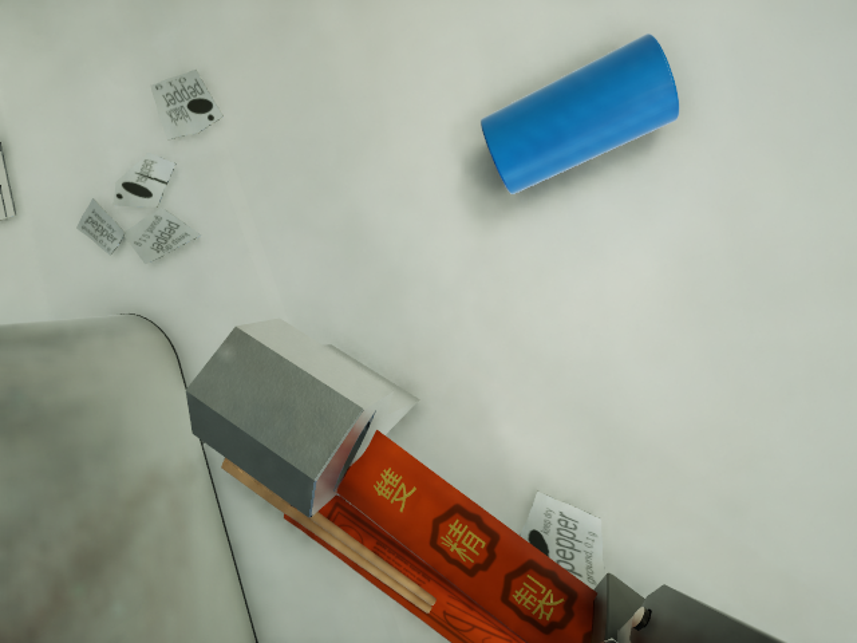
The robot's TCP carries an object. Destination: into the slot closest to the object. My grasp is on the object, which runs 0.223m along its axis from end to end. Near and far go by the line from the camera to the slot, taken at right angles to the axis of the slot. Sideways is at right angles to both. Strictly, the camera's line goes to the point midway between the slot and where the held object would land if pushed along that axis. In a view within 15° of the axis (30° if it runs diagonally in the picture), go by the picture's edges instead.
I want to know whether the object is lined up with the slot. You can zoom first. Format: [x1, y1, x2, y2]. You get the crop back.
[210, 233, 620, 643]
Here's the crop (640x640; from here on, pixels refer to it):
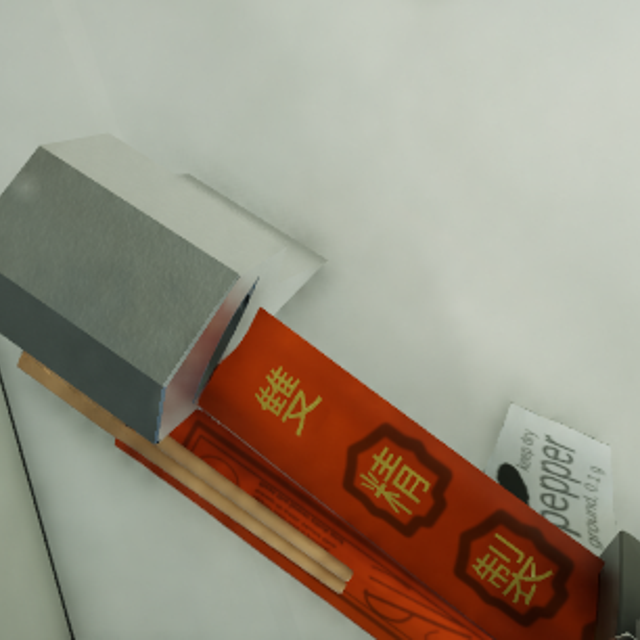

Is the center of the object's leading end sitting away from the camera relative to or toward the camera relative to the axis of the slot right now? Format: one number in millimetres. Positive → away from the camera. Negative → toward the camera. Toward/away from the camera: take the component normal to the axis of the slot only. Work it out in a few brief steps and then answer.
Leading end at (225, 355), slot at (224, 341)
Gap along the axis ≈ 0.7 mm
Pushed straight in, it lands at (223, 353)
Its miss has a component of 5.1 px away from the camera
Scale that way ≈ 1.0 px/mm
Offset = 5.1 / 1.0 = 5.1 mm
So: 5.1

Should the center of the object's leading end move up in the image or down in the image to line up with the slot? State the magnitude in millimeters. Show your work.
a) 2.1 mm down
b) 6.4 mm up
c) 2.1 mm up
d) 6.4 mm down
Leading end at (225, 355), slot at (224, 341)
Gap along the axis ≈ 0.7 mm
Pushed straight in, it lands at (223, 353)
Its miss has a component of 10.5 px down in the image
Scale that way ≈ 5.02 px/mm
Offset = 10.5 / 5.02 = 2.1 mm
So: c

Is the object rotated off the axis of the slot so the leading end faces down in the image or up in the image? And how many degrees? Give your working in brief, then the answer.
Leading end at (225, 355)
50 mm back along its center line: (424, 508)
If it were straight, that would be at (432, 494)
The difference has a component of 16.2 px down in the image
At about 5.36 px/mm, that's 16.2 / 5.36 = 3.0 mm
Its tail end leans asin(3.0 / 50) = 3° that way, so its leading end points up in the image
So: up, 3°

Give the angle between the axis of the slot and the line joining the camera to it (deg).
78°

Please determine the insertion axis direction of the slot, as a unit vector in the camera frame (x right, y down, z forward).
[-0.84, -0.49, 0.22]

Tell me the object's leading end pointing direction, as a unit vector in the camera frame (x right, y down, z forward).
[-0.81, -0.54, 0.23]

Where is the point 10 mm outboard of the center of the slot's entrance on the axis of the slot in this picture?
(264, 368)
